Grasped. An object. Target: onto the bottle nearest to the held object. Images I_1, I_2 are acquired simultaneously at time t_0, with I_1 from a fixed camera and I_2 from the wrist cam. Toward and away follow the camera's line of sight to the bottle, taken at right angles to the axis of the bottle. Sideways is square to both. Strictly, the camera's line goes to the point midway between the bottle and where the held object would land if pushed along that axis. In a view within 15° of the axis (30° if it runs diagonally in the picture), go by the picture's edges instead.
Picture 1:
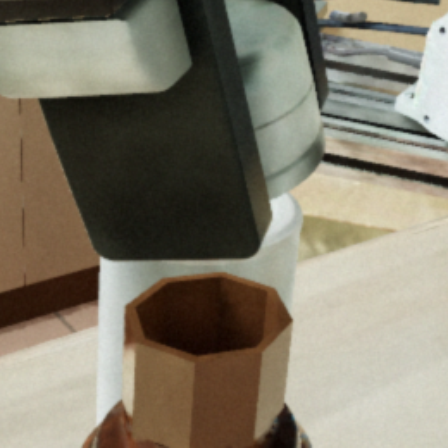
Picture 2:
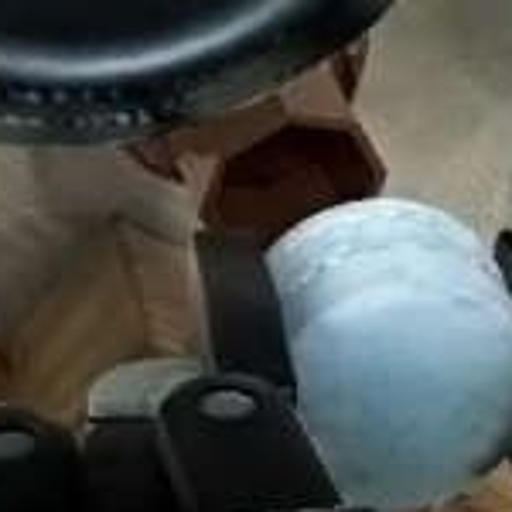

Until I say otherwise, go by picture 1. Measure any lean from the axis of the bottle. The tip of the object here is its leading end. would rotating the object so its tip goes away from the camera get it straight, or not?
no
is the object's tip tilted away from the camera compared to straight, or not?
yes
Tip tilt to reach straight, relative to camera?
6° toward the camera.
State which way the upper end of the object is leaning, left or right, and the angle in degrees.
Left, 13 degrees
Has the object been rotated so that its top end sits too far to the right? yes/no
no
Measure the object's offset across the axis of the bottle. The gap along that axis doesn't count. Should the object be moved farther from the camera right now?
No
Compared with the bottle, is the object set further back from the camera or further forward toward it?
Further back
